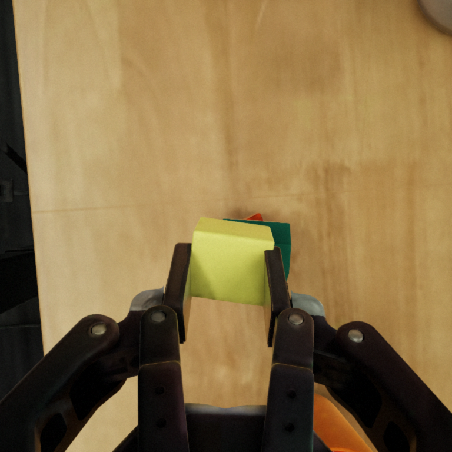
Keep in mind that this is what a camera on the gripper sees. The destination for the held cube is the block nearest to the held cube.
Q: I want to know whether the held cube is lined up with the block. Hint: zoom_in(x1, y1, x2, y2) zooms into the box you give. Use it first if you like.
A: zoom_in(110, 160, 310, 360)
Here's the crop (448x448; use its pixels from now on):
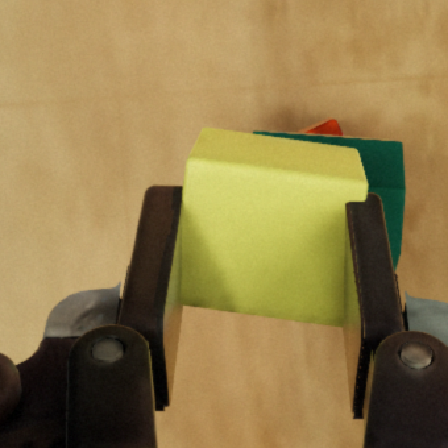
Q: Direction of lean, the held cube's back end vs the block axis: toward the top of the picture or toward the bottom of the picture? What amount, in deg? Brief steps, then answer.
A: Leading end at [270, 205]
20 mm back along its center line: [270, 220]
If it were straight, that would be at [269, 217]
The difference has a component of 2.9 px toward the bottom of the picture
At about 5.11 px/mm, that's 2.9 / 5.11 = 0.6 mm
Its back end leans asin(0.6 / 20) = 2° that way, so its leading end points toward the top of the picture
Answer: 2° down
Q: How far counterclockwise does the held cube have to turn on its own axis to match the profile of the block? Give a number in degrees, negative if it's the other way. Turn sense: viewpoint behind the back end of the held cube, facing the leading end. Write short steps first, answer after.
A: Across its leading end, its midline runs from [193, 194] to [348, 216]
Matched to the block, that would run from [192, 199] to [348, 212]
So it's rolled about 3° clockwise
Answer: +3
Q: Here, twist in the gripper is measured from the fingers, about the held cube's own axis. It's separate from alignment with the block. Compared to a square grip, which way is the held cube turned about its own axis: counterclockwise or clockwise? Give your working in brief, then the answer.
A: Across its leading end, its midline runs from [193, 194] to [348, 216]
Square in the fingers, that would run from [192, 204] to [349, 207]
So it's rolled about 7° clockwise
Answer: Clockwise
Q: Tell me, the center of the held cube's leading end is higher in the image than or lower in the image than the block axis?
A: Higher
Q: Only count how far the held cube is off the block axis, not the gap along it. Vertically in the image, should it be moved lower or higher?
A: Lower
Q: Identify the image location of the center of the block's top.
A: [324, 217]
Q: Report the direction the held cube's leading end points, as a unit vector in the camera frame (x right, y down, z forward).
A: [0.01, -0.08, 1.00]
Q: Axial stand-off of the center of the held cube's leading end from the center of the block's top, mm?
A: Can't tell exactly when looking along the axis: probably 14 to 37 mm. A look from the side would help.
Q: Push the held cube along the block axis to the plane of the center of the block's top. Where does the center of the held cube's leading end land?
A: [271, 196]
